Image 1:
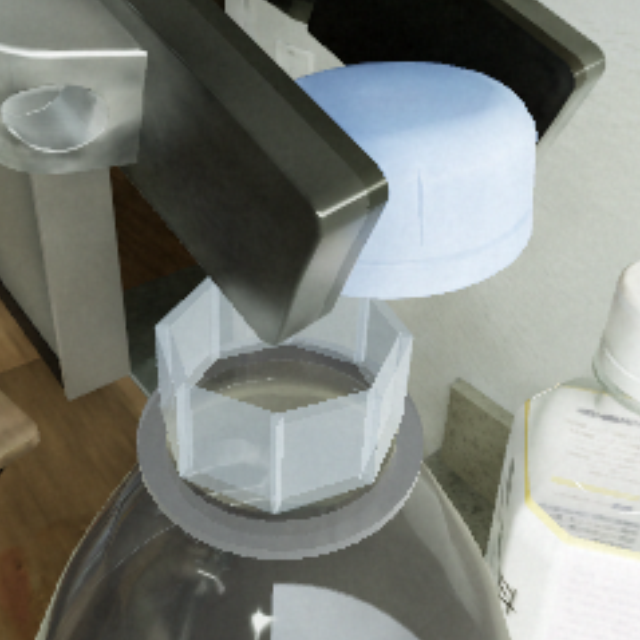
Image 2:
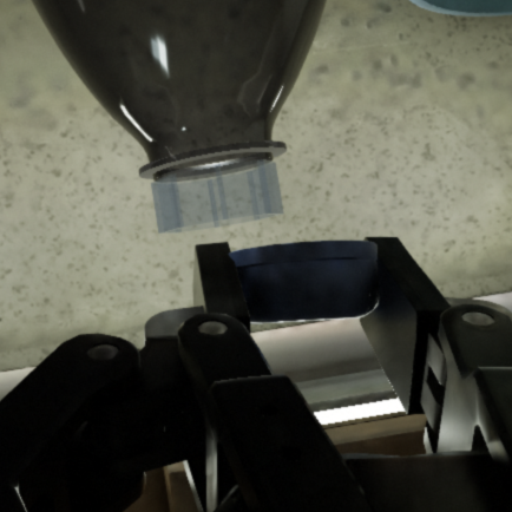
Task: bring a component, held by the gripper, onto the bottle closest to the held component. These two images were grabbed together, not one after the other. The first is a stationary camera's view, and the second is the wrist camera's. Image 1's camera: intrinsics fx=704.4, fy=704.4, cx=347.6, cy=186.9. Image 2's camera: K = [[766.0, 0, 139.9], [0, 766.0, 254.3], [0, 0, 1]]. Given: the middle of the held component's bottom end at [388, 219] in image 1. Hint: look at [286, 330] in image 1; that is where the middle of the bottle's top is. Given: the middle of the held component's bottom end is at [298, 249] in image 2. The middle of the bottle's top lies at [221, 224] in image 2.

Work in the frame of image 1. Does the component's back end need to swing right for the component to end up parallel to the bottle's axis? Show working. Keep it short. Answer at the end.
Leading end at [388, 219]
10 mm back along its center line: [385, 138]
If it were straight, that would be at [395, 138]
The difference has a component of 10.4 px left
At about 9.18 px/mm, that's 10.4 / 9.18 = 1.1 mm
Its back end leans asin(1.1 / 10) = 6° that way, so its leading end points right
=> yes

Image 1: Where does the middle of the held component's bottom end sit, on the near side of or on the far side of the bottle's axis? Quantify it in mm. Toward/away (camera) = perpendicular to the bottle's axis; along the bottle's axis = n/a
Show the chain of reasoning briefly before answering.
Image 1: leading end at [388, 219], bottle at [286, 330]
Image 2: leading end at [298, 249], bottle at [221, 224]
Let g be the gap along the axis, d the offset away from image 1's camera, and s the offset to the right in image 1
s ≈ 10.5 mm
In image 1 it looks 12.6 mm out along the axis: 0.8 g + 0.6 d - 0.05 s = 12.6
In image 2 it looks 15.4 mm across the axis (right is positive): 0.79 d + 0.61 s = 15.4
Solving: g = 7.9 mm, d = 11.4 mm
=> 11.4 mm to the far side
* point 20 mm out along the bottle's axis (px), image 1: [290, 155]
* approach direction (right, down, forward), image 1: [-0.05, 0.90, 0.43]
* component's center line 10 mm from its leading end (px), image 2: [302, 296]
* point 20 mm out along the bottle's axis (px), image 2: [235, 316]
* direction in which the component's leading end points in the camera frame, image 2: [-0.06, -0.99, 0.11]
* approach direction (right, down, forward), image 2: [-0.15, -0.99, 0.03]
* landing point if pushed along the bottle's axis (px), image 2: [292, 213]
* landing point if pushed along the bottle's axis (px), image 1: [383, 277]
